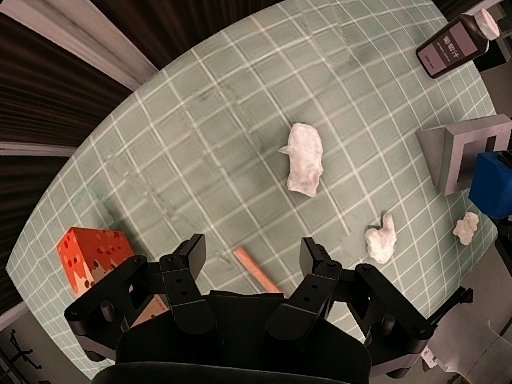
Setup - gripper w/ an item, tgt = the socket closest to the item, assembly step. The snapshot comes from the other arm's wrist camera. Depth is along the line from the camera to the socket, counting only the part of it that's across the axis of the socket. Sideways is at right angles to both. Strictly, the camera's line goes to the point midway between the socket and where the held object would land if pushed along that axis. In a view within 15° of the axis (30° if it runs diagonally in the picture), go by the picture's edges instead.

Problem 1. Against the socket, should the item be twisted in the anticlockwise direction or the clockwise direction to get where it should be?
anticlockwise
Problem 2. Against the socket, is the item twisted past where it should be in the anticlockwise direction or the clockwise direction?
clockwise
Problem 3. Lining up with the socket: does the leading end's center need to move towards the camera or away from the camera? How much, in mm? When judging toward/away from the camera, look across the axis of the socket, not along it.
Hard to tell from this view: probably between 1 mm away and 13 mm away. I'd look again from closer, or from another side.
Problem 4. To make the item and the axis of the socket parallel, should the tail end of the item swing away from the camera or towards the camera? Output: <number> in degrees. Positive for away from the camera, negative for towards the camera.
+5
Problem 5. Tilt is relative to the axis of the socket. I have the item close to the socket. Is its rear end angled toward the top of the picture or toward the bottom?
Top
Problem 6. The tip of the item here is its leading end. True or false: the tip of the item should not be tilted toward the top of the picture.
False
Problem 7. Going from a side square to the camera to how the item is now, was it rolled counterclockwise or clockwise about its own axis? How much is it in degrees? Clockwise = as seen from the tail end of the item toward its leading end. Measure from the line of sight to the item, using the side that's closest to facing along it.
Counterclockwise, 27°
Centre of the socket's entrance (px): [477, 159]
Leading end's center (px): [487, 174]
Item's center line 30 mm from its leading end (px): [501, 185]
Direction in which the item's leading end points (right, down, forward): [0.13, -0.51, 0.85]
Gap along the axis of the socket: 31 mm
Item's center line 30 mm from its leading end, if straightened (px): [499, 190]
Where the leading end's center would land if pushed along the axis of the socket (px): [475, 159]
